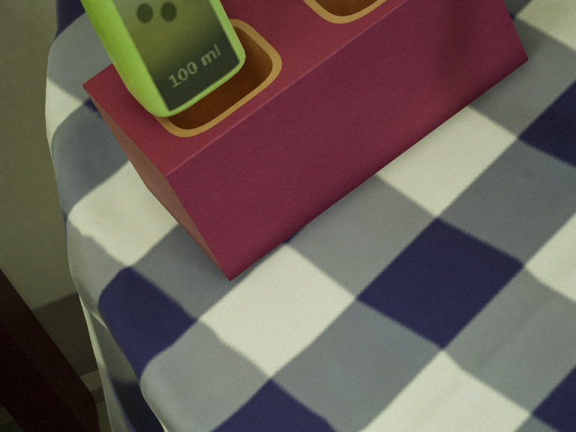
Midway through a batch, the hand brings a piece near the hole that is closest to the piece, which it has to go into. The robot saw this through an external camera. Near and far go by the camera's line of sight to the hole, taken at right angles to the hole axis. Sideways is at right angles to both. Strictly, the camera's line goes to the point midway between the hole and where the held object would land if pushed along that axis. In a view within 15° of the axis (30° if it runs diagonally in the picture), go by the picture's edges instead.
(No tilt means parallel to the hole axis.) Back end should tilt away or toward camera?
toward

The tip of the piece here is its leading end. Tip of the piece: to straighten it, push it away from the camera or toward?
Away

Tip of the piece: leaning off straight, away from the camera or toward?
Toward

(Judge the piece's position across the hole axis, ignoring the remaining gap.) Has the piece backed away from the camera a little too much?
Yes

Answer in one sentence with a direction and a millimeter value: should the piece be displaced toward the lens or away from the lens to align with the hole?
It should be displaced 4.7 mm toward the lens.

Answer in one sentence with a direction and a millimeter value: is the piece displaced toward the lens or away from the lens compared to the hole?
It is displaced 4.7 mm away from the lens.

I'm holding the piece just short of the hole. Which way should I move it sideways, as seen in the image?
Right.

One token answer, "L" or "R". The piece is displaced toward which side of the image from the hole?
L
